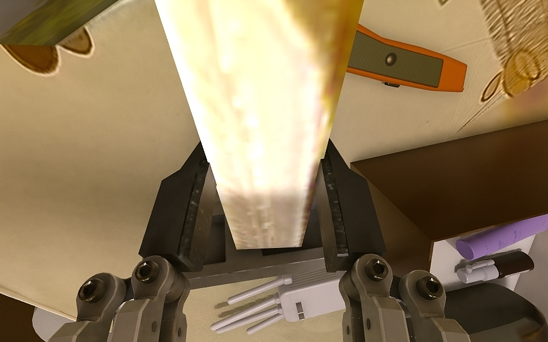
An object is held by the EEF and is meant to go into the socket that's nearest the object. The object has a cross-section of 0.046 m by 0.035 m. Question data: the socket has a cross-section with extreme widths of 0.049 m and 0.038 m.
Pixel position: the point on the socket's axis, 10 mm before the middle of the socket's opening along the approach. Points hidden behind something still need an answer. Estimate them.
(291, 220)

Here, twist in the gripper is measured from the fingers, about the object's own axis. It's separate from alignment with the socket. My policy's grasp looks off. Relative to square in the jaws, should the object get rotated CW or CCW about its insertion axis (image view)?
CW

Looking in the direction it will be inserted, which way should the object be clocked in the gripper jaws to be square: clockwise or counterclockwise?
Clockwise

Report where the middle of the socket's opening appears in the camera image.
(291, 226)

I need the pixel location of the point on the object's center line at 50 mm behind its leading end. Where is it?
(267, 188)

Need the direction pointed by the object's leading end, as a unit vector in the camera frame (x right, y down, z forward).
[0.00, 0.61, 0.79]

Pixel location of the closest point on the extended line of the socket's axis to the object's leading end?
(291, 224)

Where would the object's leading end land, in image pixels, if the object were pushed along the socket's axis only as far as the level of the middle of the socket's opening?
(268, 227)

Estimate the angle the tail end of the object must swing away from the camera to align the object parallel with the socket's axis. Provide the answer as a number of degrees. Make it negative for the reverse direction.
0.8

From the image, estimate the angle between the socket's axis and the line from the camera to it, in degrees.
25.7°

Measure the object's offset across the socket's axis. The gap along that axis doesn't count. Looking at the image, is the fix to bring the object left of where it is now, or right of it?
The fix is to bring it right.

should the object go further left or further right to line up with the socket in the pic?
further right

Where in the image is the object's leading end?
(268, 225)

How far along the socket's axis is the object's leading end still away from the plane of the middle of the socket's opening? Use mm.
4 mm

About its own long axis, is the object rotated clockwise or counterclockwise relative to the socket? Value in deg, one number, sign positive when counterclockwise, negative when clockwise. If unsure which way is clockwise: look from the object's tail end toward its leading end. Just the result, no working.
-6.0

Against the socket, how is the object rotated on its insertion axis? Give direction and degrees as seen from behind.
Clockwise 6.0°
